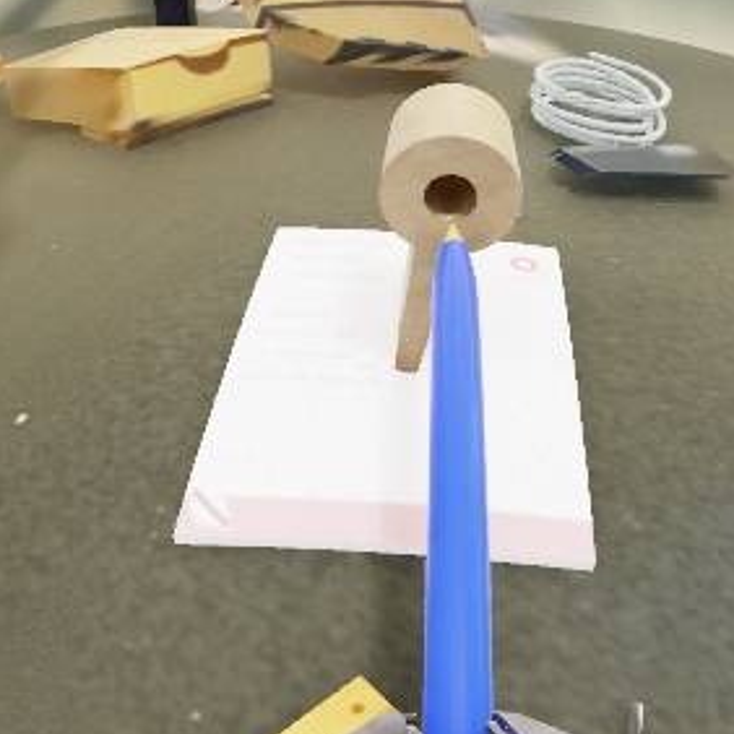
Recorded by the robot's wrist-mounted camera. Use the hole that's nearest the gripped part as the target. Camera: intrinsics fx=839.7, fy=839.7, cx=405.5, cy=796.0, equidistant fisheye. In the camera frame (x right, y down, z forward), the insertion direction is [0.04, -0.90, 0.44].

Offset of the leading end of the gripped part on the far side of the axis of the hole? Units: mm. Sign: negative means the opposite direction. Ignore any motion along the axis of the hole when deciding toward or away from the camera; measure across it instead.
6.7

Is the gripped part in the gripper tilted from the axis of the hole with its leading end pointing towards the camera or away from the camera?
Towards

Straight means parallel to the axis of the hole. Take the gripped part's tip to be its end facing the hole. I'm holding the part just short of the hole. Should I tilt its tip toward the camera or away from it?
Away from the camera.

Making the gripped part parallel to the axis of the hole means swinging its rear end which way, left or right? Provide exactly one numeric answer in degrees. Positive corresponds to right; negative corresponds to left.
-1
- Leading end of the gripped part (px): (452, 225)
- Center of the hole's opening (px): (450, 197)
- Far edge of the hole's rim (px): (450, 220)
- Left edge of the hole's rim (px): (423, 197)
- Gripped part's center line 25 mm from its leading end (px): (453, 290)
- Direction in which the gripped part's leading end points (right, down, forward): [0.03, -0.94, 0.34]
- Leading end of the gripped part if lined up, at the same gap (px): (450, 198)
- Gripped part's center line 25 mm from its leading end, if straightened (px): (452, 279)
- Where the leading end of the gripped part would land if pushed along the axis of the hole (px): (452, 224)
